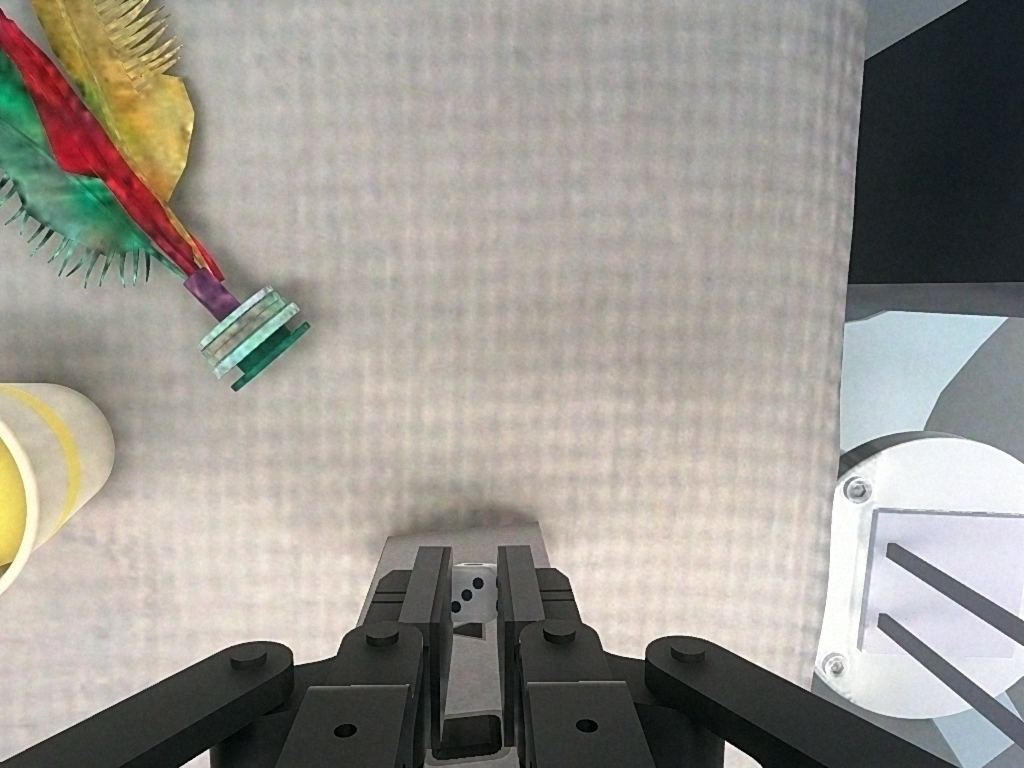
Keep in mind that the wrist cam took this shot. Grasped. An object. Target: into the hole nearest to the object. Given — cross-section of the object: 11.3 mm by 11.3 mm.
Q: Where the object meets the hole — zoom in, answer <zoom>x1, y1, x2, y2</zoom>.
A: <zoom>340, 498, 610, 768</zoom>
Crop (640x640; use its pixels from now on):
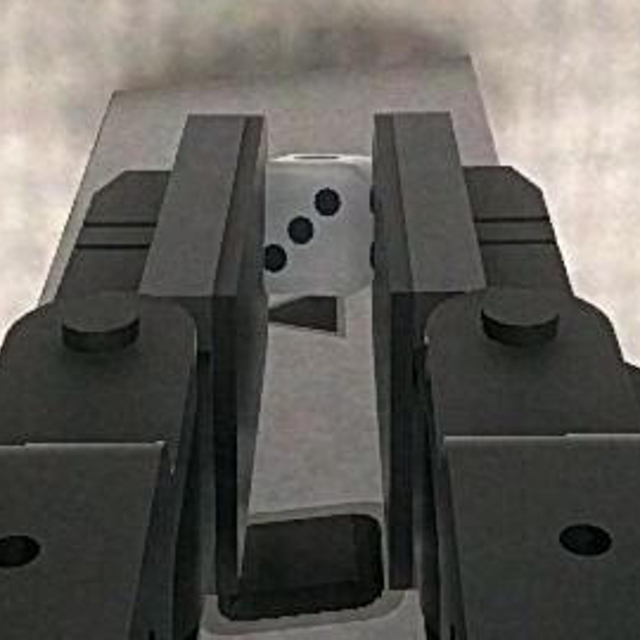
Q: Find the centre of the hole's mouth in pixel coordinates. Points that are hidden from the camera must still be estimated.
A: [301, 564]
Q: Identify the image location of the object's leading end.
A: [316, 289]
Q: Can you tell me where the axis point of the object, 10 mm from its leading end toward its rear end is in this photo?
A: [316, 172]
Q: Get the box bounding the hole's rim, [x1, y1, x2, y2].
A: [214, 509, 385, 624]
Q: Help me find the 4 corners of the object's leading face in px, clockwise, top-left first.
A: [239, 297], [274, 279], [389, 281], [362, 300]
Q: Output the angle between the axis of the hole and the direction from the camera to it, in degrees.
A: 58°
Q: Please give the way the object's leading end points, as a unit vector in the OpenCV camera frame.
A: [0.01, 0.99, -0.16]
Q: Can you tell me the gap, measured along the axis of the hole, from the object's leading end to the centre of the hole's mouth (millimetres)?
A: 25.7 mm
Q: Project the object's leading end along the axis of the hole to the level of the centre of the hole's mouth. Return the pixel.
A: [344, 560]
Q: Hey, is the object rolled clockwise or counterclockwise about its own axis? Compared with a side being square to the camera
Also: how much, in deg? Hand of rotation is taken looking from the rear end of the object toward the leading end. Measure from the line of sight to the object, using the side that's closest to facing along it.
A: Clockwise, 14°
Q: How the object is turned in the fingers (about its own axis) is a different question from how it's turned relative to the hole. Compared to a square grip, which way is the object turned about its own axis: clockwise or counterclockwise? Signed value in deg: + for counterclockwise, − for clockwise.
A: -14
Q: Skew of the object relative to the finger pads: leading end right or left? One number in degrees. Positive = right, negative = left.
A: 0
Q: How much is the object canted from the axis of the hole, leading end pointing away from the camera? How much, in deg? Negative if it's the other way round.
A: -16
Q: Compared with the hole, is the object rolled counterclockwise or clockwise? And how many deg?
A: Clockwise, 13°
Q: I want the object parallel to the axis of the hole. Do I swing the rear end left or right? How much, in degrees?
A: Left, 6°
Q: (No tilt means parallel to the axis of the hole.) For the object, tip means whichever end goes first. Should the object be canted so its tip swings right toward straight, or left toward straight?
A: Right
